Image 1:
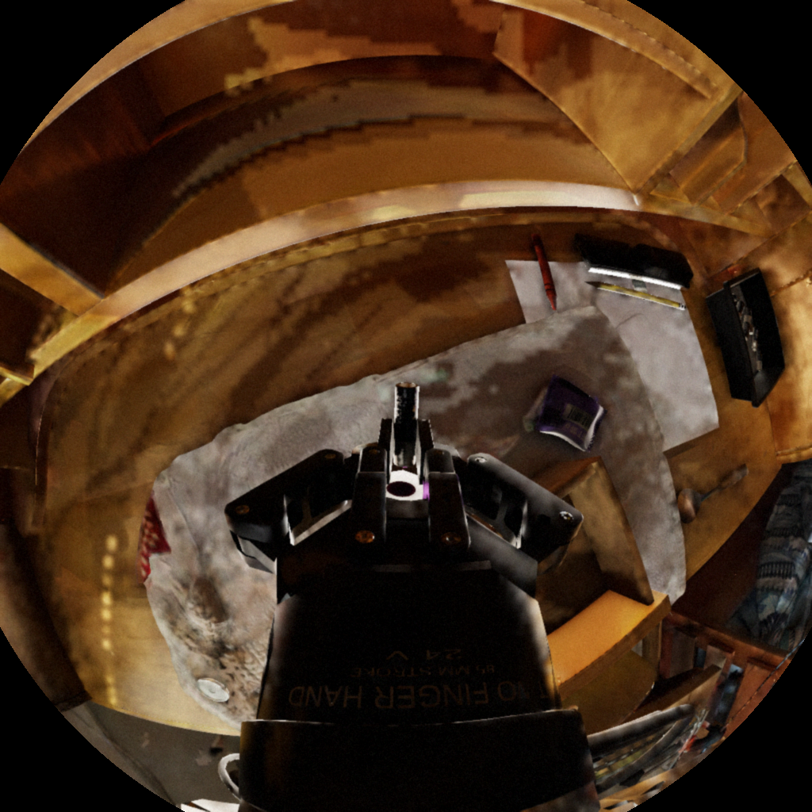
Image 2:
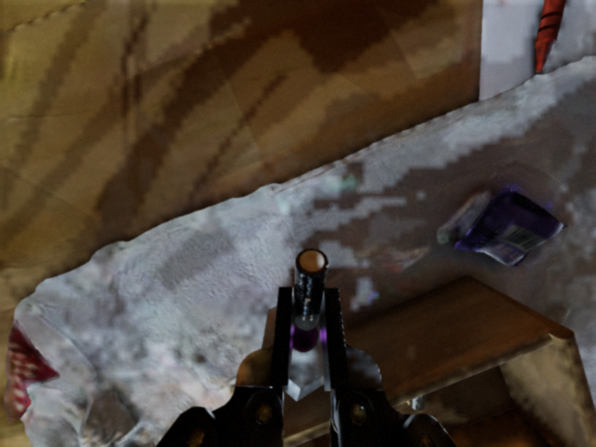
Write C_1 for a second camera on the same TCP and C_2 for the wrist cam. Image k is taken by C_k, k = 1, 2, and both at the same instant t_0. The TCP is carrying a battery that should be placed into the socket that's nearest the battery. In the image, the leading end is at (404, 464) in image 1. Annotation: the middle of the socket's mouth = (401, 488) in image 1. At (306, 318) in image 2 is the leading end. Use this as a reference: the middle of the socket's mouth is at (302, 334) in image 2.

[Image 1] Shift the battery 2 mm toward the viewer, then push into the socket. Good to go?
Yes. It's already straight, so go ahead.
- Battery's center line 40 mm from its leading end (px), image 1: (409, 400)
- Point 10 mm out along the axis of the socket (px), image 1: (402, 474)
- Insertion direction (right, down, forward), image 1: [-0.09, 0.96, 0.28]
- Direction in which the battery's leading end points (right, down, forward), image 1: [-0.07, 0.95, 0.29]
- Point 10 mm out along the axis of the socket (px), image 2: (304, 326)
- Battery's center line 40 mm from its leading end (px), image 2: (313, 276)
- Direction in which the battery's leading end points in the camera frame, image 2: [-0.05, 0.75, 0.66]
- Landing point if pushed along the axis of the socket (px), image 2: (303, 331)
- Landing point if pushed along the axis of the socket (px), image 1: (401, 487)
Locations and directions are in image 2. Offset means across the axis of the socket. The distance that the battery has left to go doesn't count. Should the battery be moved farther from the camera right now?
No
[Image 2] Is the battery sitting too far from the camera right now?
Yes
